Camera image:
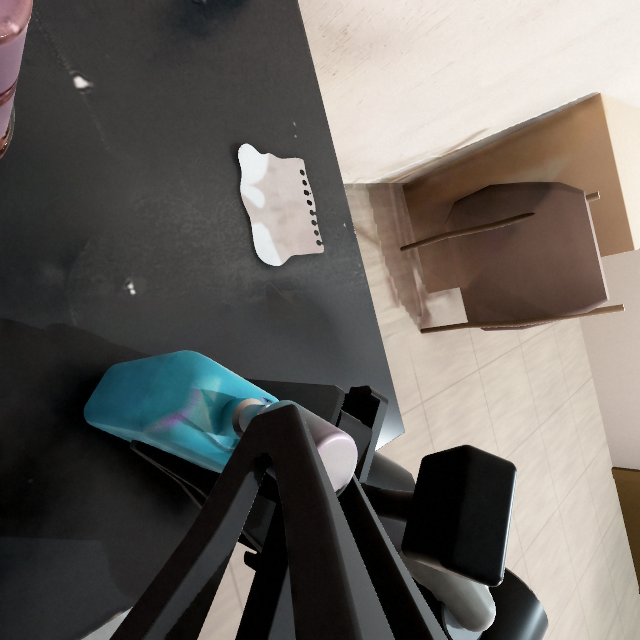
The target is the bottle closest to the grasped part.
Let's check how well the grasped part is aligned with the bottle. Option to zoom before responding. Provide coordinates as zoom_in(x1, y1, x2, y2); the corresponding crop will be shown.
zoom_in(220, 360, 340, 480)
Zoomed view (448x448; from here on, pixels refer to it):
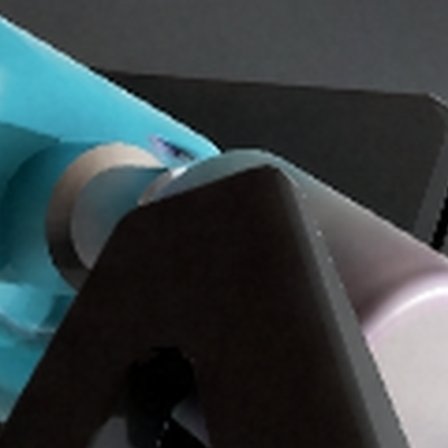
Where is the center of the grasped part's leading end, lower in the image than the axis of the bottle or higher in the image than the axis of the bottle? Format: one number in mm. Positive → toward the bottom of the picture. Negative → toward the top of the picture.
3.4
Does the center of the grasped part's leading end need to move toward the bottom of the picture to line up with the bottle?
No
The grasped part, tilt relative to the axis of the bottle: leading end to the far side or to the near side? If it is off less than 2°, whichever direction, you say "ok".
Near side
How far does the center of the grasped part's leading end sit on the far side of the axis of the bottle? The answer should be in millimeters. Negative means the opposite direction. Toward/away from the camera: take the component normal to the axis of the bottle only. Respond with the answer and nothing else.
-0.5
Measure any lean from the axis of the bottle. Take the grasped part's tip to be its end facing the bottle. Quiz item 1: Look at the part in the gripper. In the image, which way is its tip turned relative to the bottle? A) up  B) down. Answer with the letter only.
A
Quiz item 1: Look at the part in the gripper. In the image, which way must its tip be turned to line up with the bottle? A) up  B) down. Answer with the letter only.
B
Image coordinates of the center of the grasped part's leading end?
[215, 273]
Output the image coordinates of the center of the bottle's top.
[182, 227]
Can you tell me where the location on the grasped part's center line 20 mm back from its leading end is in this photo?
[375, 387]
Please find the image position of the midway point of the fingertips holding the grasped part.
[286, 255]
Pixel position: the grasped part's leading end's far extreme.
[309, 277]
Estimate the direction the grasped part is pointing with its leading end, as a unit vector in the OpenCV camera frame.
[-0.65, -0.22, 0.73]
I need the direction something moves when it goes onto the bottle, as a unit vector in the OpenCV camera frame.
[-0.64, 0.13, 0.76]
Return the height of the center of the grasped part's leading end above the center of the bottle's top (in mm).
6.6 mm
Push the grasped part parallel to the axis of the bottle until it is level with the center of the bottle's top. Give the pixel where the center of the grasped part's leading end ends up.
[172, 267]
